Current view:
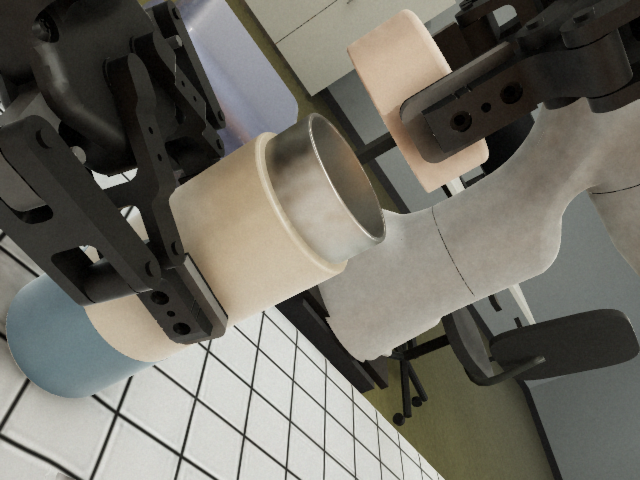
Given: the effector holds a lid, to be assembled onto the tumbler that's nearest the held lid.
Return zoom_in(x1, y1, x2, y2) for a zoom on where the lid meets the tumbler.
zoom_in(190, 10, 480, 300)
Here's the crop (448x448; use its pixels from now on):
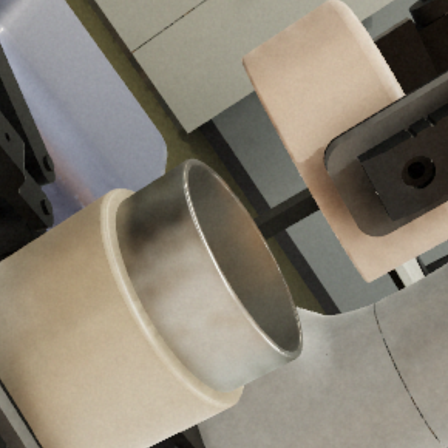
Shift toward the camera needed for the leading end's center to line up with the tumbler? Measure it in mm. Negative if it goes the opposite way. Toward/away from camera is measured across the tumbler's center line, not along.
10
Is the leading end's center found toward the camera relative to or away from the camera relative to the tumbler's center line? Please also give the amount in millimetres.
10 mm away
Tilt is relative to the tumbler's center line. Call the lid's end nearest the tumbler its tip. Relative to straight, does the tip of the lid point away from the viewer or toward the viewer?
toward
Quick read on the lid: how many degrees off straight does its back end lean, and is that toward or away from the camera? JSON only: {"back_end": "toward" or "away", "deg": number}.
{"back_end": "away", "deg": 5}
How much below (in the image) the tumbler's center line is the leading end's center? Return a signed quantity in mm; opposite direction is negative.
-11
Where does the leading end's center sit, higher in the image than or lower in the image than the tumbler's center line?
Higher
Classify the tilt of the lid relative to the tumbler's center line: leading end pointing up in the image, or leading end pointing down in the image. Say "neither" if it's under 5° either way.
neither
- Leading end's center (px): [306, 172]
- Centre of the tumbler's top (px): [248, 257]
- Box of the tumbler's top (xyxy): [184, 157, 304, 357]
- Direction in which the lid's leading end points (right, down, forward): [-0.84, 0.47, 0.26]
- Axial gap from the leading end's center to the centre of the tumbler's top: 21 mm
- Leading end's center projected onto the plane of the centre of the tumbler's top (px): [234, 214]
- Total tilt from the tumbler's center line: 5°
